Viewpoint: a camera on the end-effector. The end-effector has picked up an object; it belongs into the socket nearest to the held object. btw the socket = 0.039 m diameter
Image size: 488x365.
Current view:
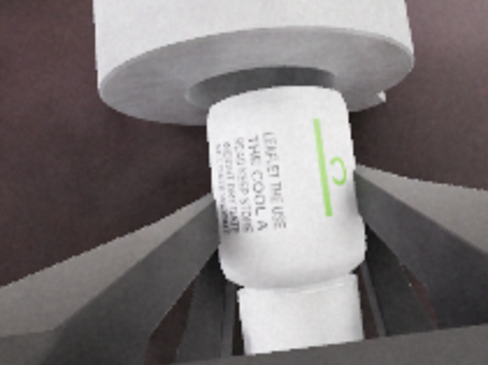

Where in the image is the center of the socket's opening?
(262, 91)
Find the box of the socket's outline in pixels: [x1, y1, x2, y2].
[185, 66, 338, 111]
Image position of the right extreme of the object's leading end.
(341, 95)
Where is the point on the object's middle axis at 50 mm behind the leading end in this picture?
(301, 320)
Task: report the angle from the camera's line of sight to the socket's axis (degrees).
74°
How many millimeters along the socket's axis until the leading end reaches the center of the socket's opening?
5.1 mm
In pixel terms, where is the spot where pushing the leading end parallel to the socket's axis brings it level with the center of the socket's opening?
(273, 83)
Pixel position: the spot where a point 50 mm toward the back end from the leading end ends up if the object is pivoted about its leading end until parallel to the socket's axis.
(301, 320)
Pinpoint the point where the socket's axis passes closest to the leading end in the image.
(265, 111)
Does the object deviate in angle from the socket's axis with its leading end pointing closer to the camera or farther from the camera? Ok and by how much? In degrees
0°
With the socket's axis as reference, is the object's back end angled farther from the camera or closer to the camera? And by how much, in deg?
0°
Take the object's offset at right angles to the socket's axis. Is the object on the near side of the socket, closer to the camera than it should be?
Yes
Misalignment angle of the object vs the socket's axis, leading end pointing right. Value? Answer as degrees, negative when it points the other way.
0
